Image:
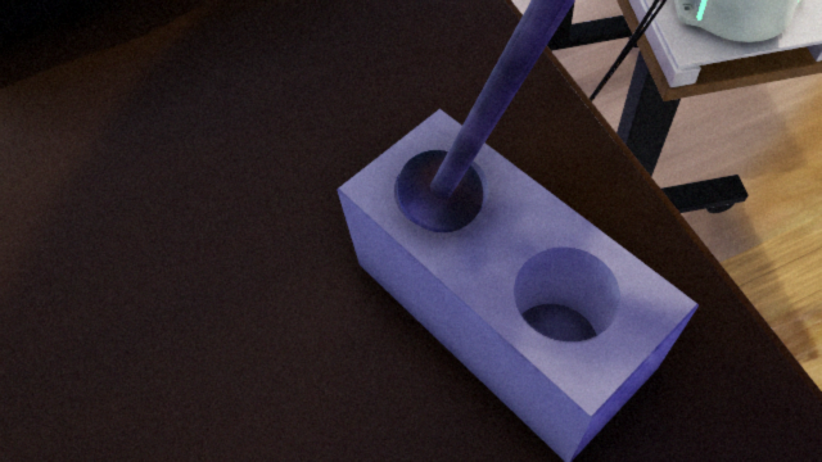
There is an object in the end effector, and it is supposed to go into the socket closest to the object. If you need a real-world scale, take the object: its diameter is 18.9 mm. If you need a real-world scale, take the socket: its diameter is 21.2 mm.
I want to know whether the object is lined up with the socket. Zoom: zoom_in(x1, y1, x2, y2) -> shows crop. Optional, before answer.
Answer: zoom_in(260, 0, 640, 380)
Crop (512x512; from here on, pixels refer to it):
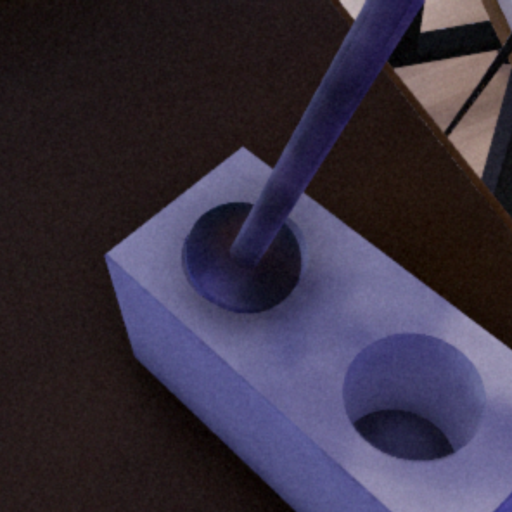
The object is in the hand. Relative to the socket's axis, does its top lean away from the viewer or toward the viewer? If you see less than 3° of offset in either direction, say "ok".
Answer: toward
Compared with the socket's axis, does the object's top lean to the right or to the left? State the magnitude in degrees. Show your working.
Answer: Bottom at (242,259)
50 mm back along its center line: (346,83)
If it were straight, that would be at (223,17)
The difference has a component of 116.4 px to the right
At about 8.85 px/mm, that's 116.4 / 8.85 = 13.2 mm
Its top leans asin(13.2 / 50) = 15° that way, so its bottom points to the left
Answer: right, 15°
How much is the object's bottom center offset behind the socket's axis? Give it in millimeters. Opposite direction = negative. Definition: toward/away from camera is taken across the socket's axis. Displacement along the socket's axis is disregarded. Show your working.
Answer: Bottom at (242,259), socket at (244,254)
Gap along the axis ≈ 4.4 mm
Pushed straight in, it lands at (243,274)
Its miss has a component of 19.4 px toward the viewer
Scale that way ≈ 5.04 px/mm
Offset = 19.4 / 5.04 = 3.8 mm
Answer: -3.8
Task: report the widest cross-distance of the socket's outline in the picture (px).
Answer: 127 px
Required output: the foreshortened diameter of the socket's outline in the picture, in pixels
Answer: 105 px
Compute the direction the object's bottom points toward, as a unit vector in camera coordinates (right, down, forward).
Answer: [-0.20, 0.34, 0.92]
